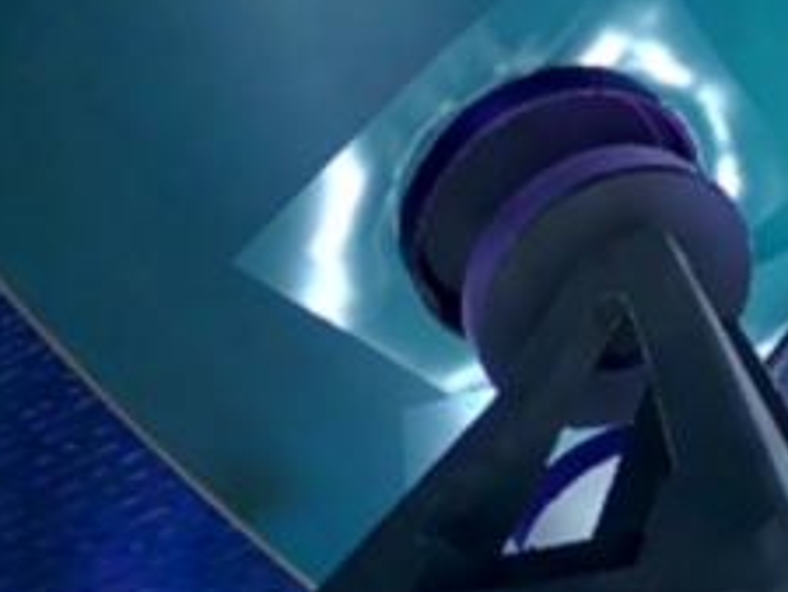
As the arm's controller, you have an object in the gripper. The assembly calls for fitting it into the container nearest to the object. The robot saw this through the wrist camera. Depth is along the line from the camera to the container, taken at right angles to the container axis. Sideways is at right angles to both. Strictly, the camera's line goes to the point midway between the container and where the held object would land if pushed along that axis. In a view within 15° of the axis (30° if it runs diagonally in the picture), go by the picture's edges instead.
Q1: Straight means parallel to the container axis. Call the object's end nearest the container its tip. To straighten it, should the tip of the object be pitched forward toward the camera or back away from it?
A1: The tip should be pitched forward toward the camera.
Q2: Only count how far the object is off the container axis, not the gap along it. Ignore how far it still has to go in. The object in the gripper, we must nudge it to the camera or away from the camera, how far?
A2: To the camera, 4.7 mm.
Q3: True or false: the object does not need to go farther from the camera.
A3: True
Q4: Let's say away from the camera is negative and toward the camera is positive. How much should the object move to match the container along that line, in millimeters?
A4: +4.7 mm
